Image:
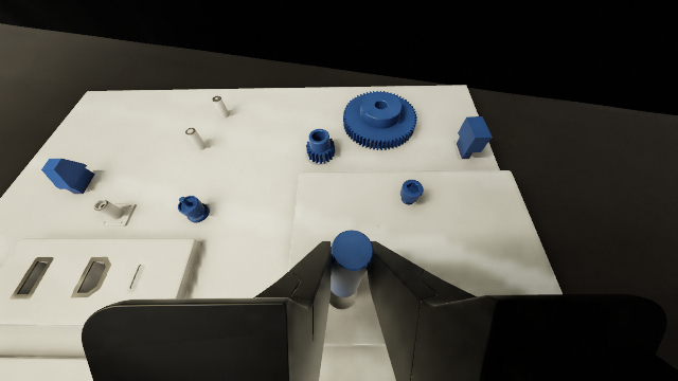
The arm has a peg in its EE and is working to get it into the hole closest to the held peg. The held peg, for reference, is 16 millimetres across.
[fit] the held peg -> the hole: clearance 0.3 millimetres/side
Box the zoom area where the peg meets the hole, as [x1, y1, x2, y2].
[280, 250, 390, 360]
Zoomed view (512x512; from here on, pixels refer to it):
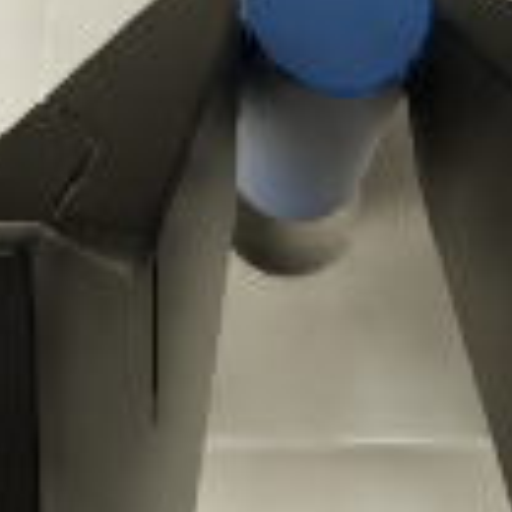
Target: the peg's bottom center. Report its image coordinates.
[296, 150]
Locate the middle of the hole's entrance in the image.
[288, 197]
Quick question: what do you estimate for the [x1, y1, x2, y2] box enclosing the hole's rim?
[217, 123, 359, 275]
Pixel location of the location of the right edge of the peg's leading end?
[365, 151]
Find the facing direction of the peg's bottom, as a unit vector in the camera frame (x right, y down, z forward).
[-0.05, 0.56, 0.83]
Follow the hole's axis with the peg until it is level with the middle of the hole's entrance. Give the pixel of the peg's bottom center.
[297, 158]
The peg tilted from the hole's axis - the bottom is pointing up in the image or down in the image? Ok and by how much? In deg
3.5° down
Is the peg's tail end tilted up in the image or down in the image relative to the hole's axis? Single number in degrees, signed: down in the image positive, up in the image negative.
-3.5
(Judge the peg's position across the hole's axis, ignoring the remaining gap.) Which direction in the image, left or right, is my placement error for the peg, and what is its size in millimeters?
Right, 1.1 mm
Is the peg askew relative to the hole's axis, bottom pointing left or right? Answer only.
left
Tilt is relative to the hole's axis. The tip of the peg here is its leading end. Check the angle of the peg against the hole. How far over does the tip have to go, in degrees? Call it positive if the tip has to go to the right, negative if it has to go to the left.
+4.6°
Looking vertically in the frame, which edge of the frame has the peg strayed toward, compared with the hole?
The top edge
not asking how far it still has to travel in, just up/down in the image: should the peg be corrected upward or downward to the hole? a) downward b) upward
a
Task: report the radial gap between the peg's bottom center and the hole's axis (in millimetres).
4.5
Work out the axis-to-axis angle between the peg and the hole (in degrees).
5.8
